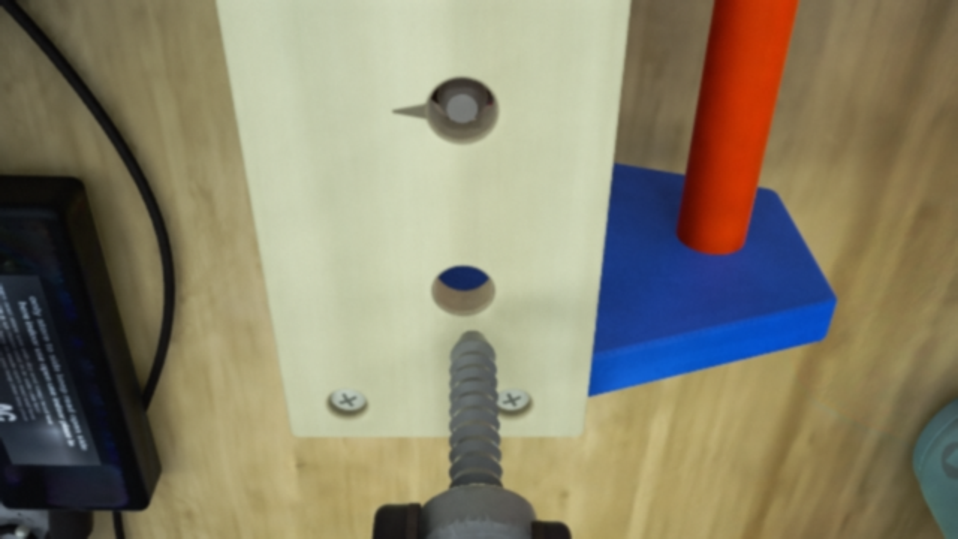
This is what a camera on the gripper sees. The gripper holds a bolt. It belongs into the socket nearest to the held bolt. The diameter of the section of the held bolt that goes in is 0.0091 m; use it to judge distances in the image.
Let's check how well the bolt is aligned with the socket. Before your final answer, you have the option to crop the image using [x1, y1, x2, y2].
[310, 190, 620, 500]
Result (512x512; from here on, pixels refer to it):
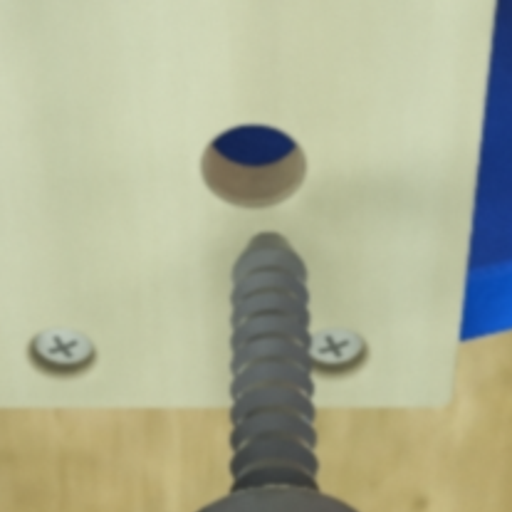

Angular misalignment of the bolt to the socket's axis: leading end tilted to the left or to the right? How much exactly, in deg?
1° left

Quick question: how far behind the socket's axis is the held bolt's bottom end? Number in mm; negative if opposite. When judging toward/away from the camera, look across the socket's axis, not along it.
4.5

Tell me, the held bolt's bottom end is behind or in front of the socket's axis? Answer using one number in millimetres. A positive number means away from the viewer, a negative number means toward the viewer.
4.5

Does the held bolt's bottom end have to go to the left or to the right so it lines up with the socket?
left

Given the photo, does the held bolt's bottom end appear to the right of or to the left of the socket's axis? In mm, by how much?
1.9 mm right

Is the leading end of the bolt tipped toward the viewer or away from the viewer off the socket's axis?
toward

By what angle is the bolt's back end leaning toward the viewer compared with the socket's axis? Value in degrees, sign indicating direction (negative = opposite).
-4
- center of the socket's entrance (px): (253, 167)
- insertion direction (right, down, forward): [-0.01, -0.58, 0.81]
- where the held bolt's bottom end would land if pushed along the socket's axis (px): (268, 196)
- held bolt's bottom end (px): (268, 248)
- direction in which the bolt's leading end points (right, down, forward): [-0.02, -0.64, 0.77]
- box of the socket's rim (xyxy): [204, 127, 302, 205]
